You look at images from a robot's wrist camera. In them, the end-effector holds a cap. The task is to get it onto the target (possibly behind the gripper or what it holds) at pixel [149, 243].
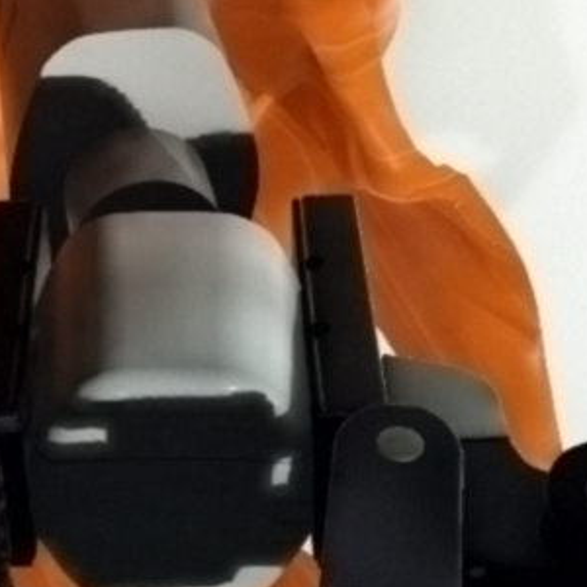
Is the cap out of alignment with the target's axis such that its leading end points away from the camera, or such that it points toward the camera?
Toward

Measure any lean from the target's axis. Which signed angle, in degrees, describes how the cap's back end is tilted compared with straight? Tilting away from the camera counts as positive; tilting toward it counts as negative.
+13°

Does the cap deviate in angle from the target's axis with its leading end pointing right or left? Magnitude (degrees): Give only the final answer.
Right, 11°

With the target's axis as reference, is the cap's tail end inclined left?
Yes

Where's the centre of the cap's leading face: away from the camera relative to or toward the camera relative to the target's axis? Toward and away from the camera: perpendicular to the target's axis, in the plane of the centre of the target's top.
Away

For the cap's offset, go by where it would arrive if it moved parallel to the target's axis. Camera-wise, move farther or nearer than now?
Nearer
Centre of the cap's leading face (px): [171, 340]
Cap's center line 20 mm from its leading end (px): [172, 501]
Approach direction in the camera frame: [-0.13, -0.51, 0.85]
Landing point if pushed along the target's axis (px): [152, 260]
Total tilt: 17°
